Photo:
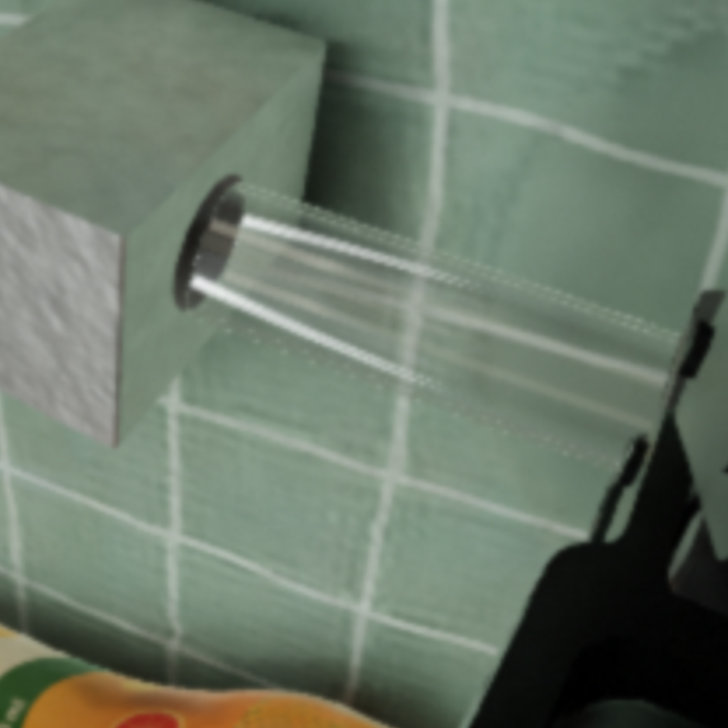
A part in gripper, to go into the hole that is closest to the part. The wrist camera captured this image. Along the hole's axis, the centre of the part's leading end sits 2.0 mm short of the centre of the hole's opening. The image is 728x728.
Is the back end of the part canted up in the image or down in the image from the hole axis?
up
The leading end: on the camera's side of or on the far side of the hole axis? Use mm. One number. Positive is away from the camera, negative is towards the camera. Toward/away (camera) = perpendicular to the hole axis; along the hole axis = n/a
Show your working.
Leading end at (215, 249), hole at (210, 243)
Gap along the axis ≈ 2.0 mm
Pushed straight in, it lands at (203, 244)
Its miss has a component of 6.1 px towards the camera
Scale that way ≈ 2.37 px/mm
Offset = 6.1 / 2.37 = 2.6 mm
Answer: -2.6
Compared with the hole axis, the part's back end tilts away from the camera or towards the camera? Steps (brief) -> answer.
If it were straight, the part would be seen about 71° from end-on
It's seen about 76° from end-on
Its back end leans 76 - 71 = 5° away from the camera, so its leading end points towards the camera
Answer: away
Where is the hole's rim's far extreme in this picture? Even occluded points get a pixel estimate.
(231, 251)
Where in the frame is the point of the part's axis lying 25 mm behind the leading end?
(385, 310)
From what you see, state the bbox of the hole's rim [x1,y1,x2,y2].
[173, 173, 245, 310]
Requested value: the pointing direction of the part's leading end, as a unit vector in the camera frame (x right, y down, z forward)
[-0.91, -0.32, 0.27]
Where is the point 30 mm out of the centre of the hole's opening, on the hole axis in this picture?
(405, 322)
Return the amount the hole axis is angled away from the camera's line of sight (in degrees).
71
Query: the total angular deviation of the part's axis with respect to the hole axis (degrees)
6
